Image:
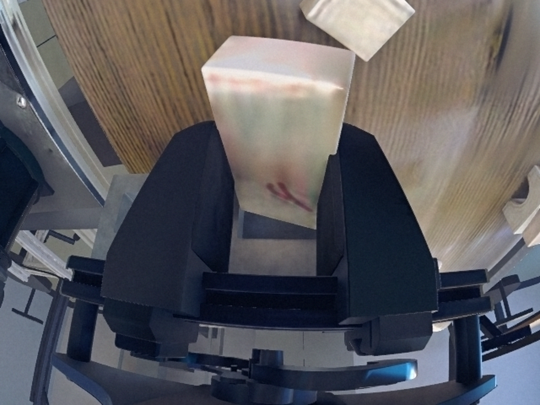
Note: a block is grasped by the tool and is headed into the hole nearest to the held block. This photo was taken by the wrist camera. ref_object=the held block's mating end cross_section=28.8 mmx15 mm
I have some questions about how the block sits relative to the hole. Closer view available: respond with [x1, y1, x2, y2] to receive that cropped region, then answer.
[150, 0, 460, 310]
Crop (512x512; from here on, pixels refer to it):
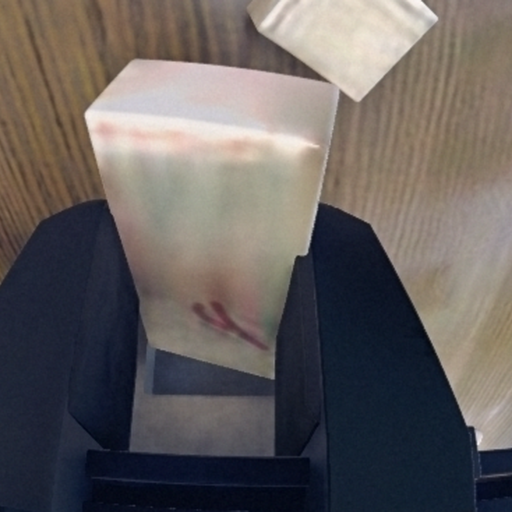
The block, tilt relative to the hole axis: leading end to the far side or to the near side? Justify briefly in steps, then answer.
If it were straight, the block would be seen about 28° from end-on
It's seen about 29° from end-on
Its tail end leans 29 - 28 = 1° to the far side, so its leading end points to the near side
Final answer: Near side
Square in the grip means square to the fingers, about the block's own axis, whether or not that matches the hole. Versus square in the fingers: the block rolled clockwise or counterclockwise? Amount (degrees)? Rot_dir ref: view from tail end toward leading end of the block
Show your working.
Across its leading end, its midline runs from (160, 319) to (284, 351)
Square in the fingers, that would run from (156, 333) to (285, 336)
So it's rolled about 15° clockwise
Final answer: 15° clockwise
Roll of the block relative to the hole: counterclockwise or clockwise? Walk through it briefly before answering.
Across its leading end, its midline runs from (160, 319) to (284, 351)
Matched to the hole, that would run from (156, 334) to (285, 335)
So it's rolled about 16° clockwise
Final answer: Clockwise
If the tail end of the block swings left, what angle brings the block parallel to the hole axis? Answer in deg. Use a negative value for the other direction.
-1
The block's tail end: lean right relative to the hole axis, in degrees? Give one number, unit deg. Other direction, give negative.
-1
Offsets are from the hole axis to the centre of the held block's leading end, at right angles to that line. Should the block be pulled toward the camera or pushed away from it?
pulled
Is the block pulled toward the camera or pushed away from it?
pushed
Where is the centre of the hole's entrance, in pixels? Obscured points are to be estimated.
(219, 355)
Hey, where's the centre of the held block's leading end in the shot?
(221, 335)
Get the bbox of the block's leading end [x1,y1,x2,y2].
[148, 293, 291, 381]
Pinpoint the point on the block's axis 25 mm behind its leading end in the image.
(220, 265)
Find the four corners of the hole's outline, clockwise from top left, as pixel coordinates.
(149, 318), (290, 319), (295, 395), (143, 394)
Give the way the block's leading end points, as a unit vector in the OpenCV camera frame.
[0.05, 0.49, 0.87]
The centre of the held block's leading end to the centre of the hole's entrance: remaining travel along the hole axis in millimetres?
2.2 mm
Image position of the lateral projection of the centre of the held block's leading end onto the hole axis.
(219, 351)
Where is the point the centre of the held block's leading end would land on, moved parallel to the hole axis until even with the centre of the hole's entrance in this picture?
(220, 339)
